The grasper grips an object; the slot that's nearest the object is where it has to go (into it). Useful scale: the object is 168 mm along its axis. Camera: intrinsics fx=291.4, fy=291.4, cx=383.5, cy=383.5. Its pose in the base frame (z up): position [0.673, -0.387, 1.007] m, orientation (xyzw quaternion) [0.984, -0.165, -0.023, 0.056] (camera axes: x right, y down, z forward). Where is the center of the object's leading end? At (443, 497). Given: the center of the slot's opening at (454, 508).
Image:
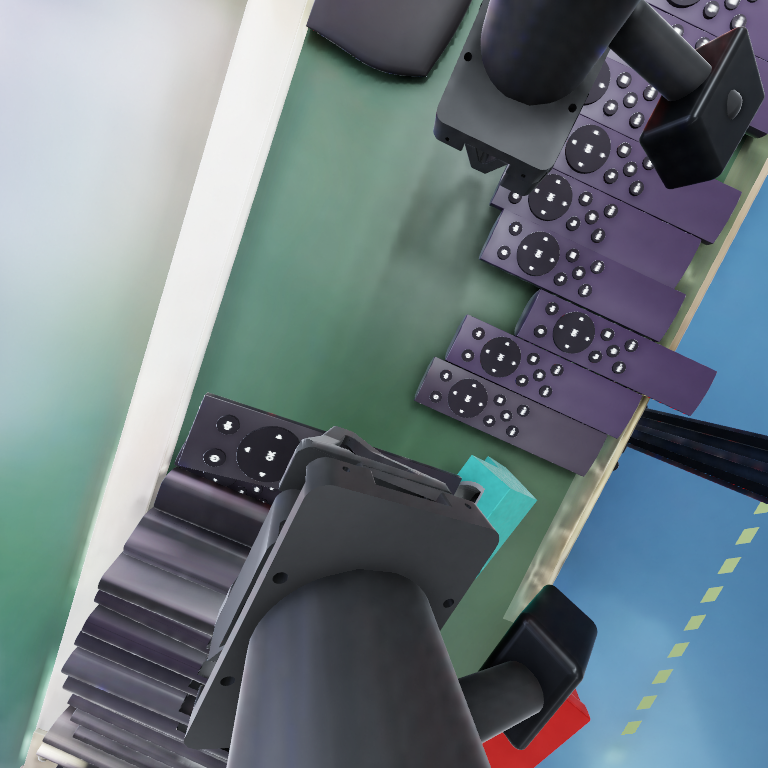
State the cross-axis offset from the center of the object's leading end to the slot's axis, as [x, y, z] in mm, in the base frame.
[0.0, -4.5, 5.6]
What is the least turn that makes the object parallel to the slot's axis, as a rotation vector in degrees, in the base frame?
[8, 12, -7]
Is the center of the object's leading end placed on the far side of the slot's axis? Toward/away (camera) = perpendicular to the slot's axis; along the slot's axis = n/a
Yes
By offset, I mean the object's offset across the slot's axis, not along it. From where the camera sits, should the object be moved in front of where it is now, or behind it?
in front
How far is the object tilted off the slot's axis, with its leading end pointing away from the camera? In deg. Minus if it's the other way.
-16
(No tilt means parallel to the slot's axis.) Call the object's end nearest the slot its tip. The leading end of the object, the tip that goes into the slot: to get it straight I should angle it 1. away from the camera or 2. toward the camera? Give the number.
1
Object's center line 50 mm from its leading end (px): (385, 480)
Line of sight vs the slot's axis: 34°
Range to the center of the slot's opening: 23.9 cm
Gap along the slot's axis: 9 mm
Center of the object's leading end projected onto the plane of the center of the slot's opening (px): (451, 499)
